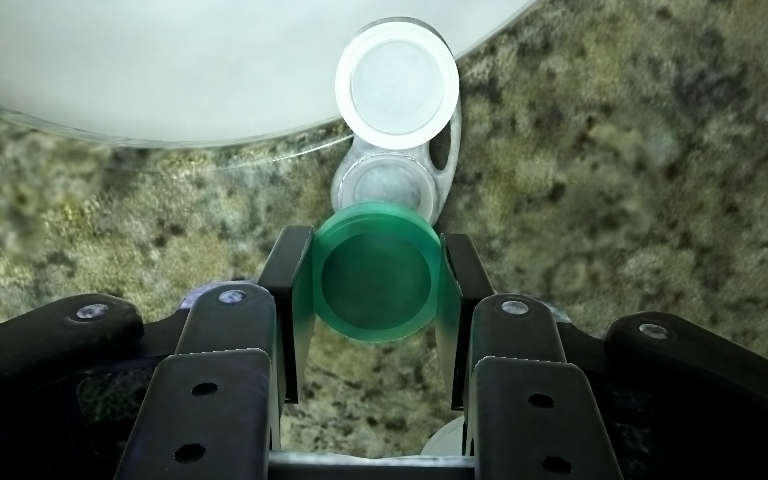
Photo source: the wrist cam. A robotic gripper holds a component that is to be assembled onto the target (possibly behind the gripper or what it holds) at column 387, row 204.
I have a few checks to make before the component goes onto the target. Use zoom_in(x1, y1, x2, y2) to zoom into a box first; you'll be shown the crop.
zoom_in(220, 150, 470, 400)
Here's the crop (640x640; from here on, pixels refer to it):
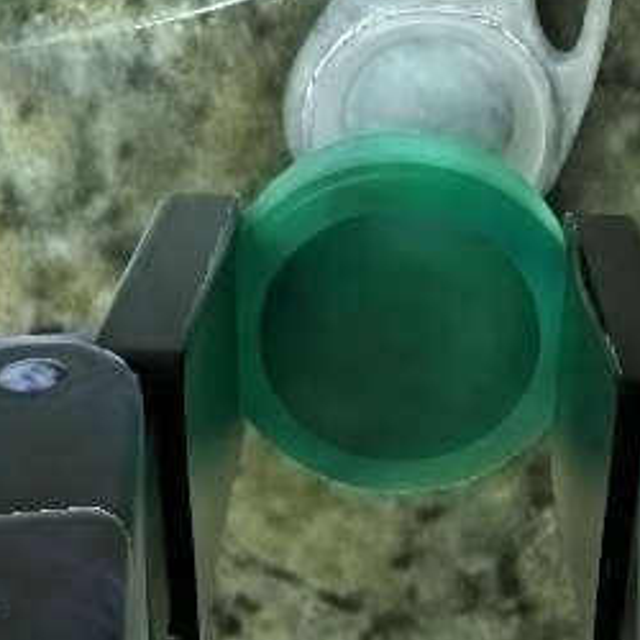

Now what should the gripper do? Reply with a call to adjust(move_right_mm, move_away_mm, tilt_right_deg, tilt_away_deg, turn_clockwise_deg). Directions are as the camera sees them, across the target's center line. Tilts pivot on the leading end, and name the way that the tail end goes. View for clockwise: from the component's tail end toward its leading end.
adjust(1.9, -6.1, -1, -3, 0)

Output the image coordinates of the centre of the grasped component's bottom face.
[400, 293]

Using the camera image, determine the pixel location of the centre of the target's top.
[429, 138]

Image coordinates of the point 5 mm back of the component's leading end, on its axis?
[399, 318]

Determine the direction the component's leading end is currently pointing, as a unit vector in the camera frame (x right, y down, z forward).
[0.00, -0.39, 0.92]

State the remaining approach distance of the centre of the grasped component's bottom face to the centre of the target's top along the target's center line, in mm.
28 mm

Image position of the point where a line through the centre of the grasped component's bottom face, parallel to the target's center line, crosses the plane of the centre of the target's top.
[408, 192]
